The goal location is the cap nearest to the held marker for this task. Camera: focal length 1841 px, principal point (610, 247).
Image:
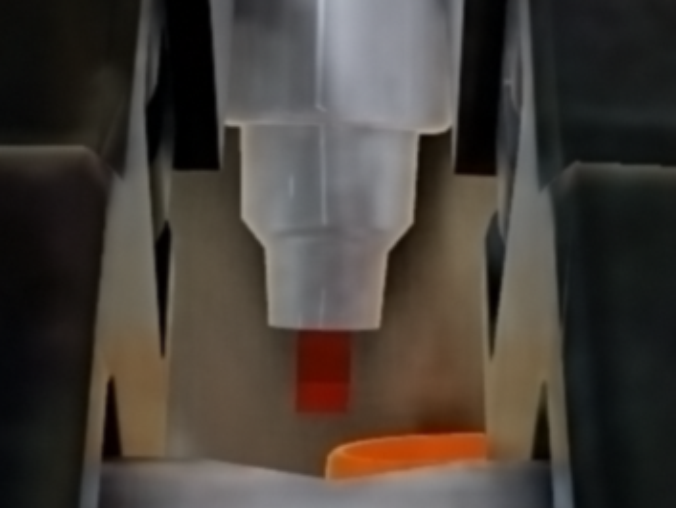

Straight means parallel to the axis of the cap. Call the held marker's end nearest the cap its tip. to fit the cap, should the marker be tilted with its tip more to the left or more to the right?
right
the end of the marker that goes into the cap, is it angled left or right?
left
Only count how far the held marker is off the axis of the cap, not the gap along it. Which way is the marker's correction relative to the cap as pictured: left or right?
Right
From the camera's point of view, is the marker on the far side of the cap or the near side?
The far side
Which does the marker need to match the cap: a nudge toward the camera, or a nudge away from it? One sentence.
It needs a nudge toward the camera.
